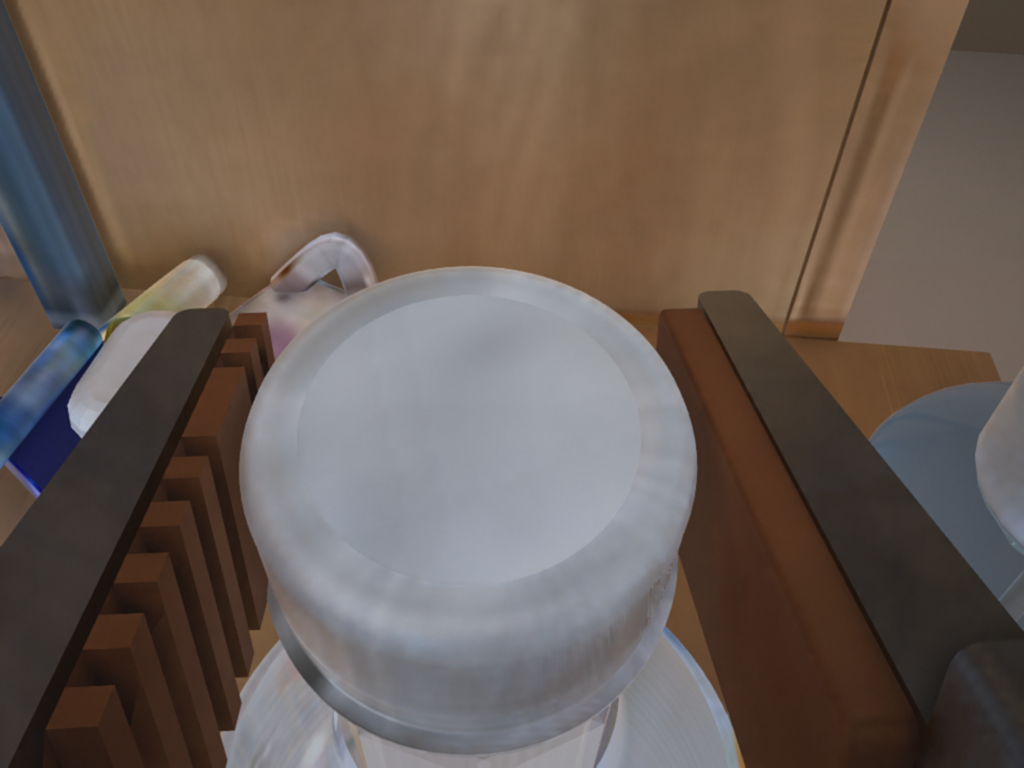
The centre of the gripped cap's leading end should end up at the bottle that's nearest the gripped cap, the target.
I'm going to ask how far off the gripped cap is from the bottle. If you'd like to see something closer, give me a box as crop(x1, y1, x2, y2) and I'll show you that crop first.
crop(120, 148, 740, 768)
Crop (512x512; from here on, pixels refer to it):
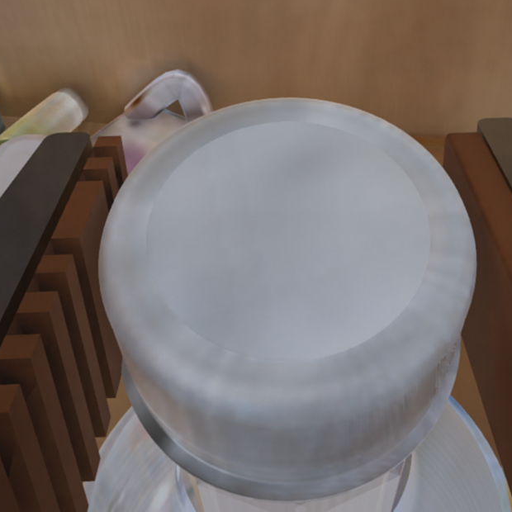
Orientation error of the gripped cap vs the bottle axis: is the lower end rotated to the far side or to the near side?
Far side
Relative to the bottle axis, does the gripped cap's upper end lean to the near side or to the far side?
Near side
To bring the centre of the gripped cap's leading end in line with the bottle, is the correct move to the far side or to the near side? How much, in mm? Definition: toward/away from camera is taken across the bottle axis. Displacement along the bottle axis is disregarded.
Near side, 3 mm
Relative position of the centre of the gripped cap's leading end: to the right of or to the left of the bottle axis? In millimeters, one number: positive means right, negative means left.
0
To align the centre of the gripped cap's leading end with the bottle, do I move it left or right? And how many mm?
0 mm
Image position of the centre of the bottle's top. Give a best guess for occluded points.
(295, 388)
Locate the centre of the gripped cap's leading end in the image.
(291, 329)
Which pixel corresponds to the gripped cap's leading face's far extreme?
(290, 194)
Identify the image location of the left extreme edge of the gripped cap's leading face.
(123, 332)
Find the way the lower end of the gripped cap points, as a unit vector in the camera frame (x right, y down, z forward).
[-0.03, 0.58, 0.81]
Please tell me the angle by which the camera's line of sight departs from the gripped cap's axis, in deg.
25°
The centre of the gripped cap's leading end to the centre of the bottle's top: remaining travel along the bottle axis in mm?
6 mm
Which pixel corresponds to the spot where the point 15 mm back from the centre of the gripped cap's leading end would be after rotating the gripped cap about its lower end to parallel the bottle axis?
(289, 222)
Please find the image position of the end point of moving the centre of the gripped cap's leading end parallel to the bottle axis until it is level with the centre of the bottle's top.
(291, 362)
